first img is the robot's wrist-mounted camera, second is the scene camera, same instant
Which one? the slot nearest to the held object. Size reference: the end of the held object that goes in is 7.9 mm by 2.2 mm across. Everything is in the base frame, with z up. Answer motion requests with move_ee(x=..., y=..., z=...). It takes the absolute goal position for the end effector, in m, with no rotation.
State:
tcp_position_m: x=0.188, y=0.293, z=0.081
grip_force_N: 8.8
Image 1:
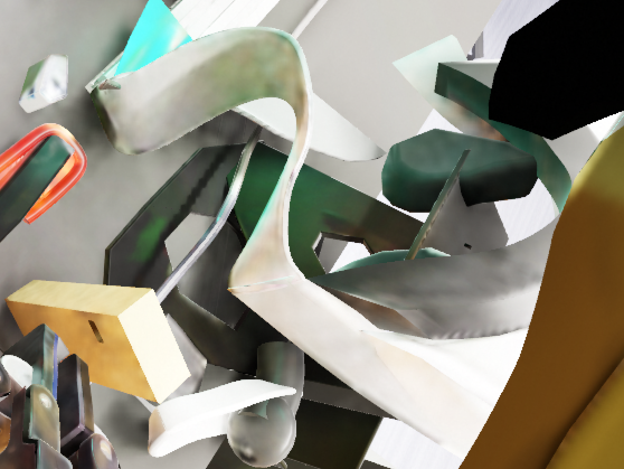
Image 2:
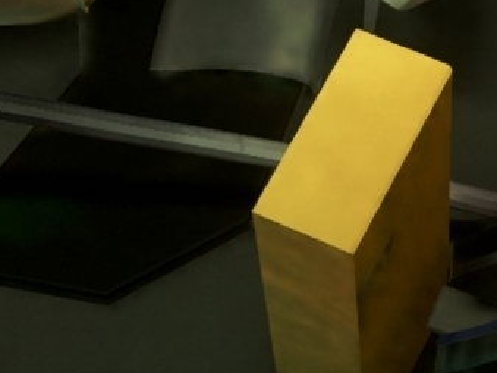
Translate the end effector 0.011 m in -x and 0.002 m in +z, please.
move_ee(x=0.177, y=0.293, z=0.083)

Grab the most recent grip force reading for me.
8.8 N
